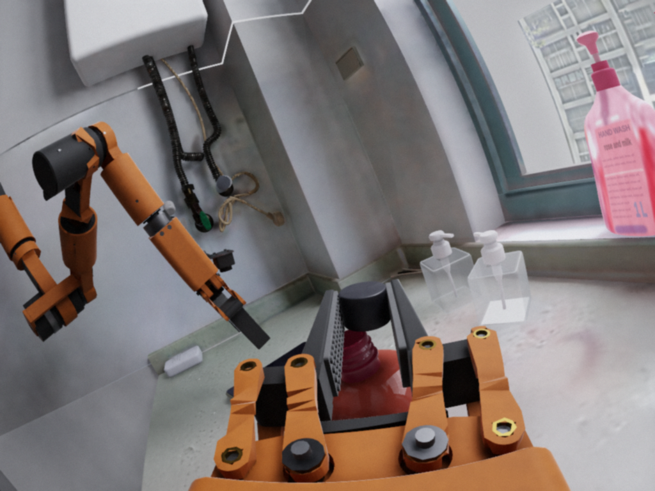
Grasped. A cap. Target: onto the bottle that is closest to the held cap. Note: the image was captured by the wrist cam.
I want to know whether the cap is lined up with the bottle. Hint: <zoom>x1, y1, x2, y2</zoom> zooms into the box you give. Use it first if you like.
<zoom>310, 240, 450, 380</zoom>
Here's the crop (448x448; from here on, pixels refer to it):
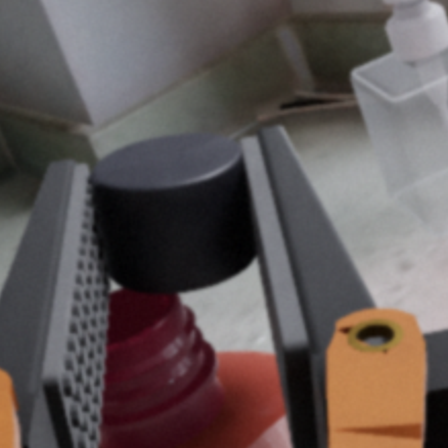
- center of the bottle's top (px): [116, 316]
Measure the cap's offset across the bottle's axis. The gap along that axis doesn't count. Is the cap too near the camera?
No
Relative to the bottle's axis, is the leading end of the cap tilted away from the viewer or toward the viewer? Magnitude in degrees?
1° away
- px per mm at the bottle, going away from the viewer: 2.6
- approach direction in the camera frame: [0.38, 0.91, 0.16]
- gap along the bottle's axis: 3.1 mm
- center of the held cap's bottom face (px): [183, 259]
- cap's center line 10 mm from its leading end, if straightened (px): [162, 209]
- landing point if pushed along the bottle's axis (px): [189, 274]
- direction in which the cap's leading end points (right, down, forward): [0.19, 0.97, 0.18]
